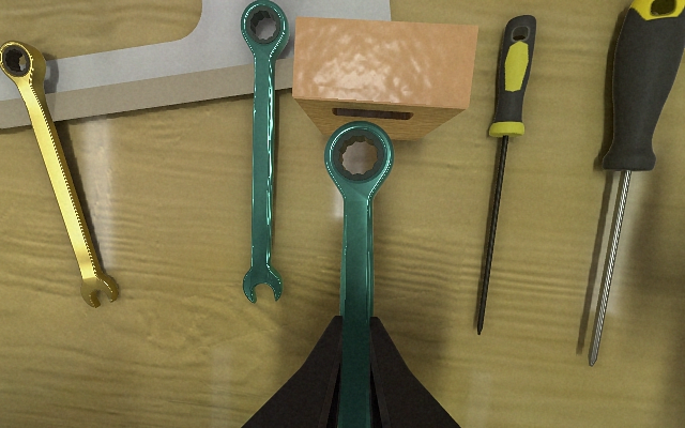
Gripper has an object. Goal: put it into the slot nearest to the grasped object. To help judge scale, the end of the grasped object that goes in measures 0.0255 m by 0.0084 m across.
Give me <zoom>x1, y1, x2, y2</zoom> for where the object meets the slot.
<zoom>210, 0, 570, 360</zoom>
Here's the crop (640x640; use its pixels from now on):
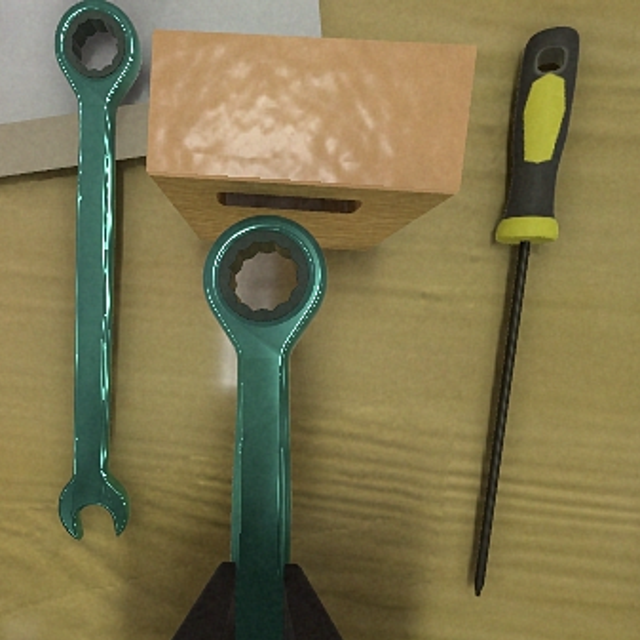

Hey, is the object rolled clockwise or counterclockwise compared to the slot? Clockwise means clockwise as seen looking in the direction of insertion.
counterclockwise

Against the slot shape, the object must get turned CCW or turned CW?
CW

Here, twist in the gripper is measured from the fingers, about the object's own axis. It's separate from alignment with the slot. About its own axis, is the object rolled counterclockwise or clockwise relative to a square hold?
counterclockwise

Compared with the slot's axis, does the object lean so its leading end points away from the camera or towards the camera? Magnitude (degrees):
away, 8°

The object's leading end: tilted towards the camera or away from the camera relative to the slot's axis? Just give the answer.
away

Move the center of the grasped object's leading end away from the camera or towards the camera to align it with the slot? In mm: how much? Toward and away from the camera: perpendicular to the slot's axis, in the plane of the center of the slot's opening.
away, 4 mm

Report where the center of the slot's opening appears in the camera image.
(287, 203)

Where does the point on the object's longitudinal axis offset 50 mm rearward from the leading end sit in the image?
(262, 461)

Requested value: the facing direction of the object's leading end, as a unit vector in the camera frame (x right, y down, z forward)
[0.02, -1.00, 0.02]

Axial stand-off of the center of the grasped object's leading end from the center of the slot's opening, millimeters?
4 mm

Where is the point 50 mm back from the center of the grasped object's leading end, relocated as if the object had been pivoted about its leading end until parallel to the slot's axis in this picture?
(248, 454)

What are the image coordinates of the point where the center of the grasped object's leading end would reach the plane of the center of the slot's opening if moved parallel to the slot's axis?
(267, 198)
